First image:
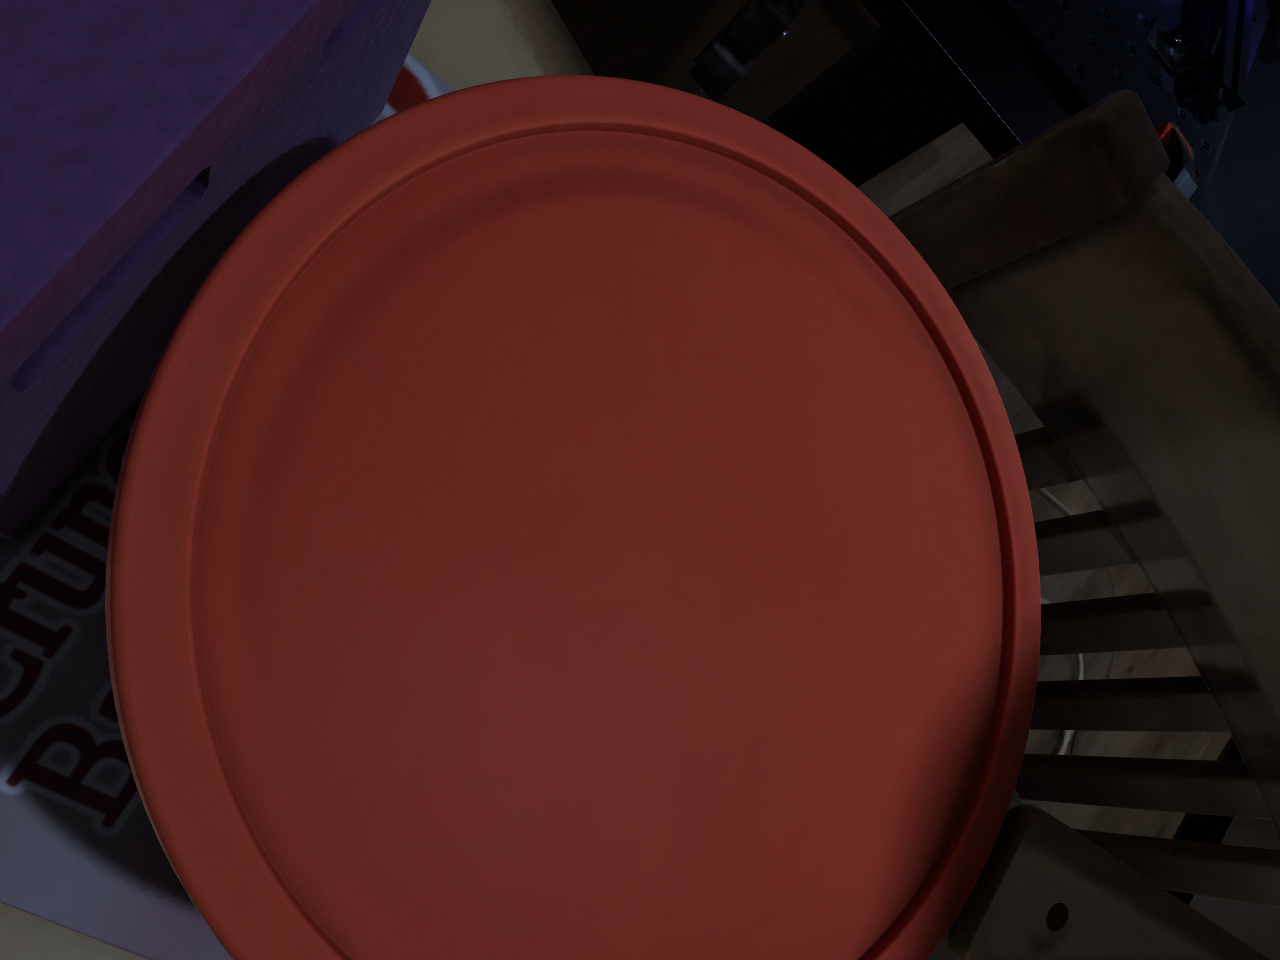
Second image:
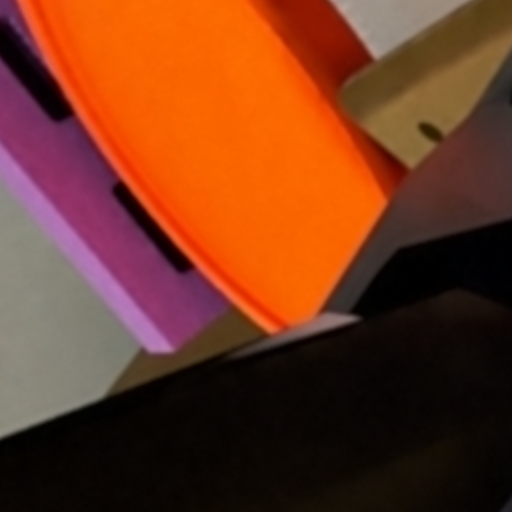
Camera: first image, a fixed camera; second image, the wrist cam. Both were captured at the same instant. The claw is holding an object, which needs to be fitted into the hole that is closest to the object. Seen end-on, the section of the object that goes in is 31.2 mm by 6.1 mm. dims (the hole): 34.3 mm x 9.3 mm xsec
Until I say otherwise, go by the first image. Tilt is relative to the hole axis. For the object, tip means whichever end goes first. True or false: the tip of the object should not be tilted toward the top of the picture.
False
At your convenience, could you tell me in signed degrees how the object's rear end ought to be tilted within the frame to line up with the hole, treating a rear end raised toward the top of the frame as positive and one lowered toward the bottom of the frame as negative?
-4°
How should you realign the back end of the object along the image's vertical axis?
Tilt it down
